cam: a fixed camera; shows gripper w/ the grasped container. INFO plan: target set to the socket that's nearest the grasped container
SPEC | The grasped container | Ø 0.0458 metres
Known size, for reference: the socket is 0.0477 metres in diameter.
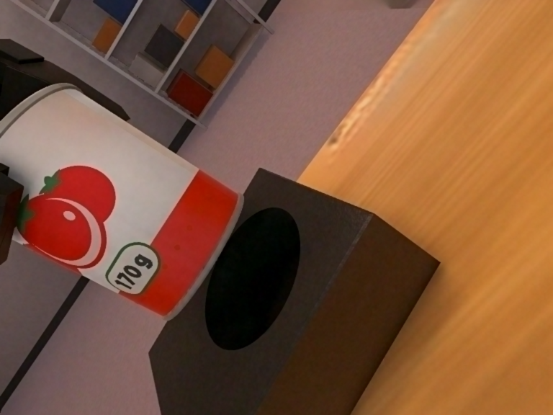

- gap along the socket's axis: 13 mm
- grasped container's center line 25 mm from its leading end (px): [135, 213]
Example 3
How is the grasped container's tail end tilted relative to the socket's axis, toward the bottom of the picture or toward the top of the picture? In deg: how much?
6 degrees up
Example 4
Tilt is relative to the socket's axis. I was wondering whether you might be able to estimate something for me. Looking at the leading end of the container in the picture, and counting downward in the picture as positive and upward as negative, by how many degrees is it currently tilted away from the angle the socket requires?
+6°
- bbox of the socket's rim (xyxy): [205, 207, 300, 349]
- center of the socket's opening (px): [247, 273]
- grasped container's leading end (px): [205, 254]
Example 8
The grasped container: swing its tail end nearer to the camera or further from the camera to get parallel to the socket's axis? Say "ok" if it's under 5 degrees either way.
nearer
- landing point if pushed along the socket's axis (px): [237, 268]
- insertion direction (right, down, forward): [0.73, 0.44, 0.52]
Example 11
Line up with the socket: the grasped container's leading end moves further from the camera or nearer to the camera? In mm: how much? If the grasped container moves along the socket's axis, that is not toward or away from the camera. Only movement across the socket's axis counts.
7 mm nearer
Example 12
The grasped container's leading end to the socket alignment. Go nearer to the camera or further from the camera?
nearer
